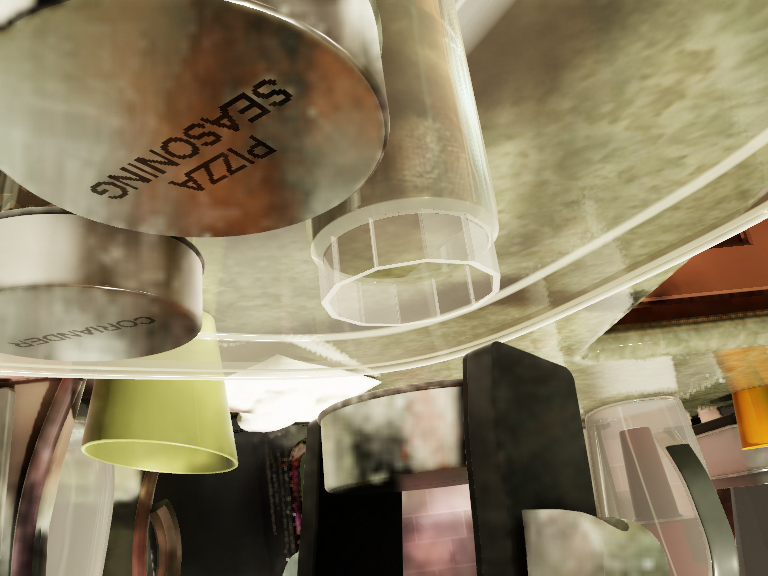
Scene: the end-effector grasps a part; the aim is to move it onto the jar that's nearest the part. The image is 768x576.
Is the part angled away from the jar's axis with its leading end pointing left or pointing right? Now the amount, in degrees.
0.5° right

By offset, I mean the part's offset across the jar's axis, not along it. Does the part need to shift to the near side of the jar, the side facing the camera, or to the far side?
near

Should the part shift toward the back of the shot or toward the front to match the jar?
Toward the front

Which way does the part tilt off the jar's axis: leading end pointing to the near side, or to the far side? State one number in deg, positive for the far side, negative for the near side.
0.7

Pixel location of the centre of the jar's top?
(411, 297)

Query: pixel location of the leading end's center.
(430, 406)

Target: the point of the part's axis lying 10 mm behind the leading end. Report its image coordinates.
(437, 458)

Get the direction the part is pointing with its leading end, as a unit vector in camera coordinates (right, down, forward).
[-0.10, -0.92, 0.38]

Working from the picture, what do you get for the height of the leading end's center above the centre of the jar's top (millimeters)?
22.7

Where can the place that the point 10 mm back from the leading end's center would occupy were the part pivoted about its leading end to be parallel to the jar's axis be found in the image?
(437, 458)

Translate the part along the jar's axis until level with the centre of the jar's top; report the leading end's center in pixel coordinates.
(414, 300)

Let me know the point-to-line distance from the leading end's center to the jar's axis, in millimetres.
2.1
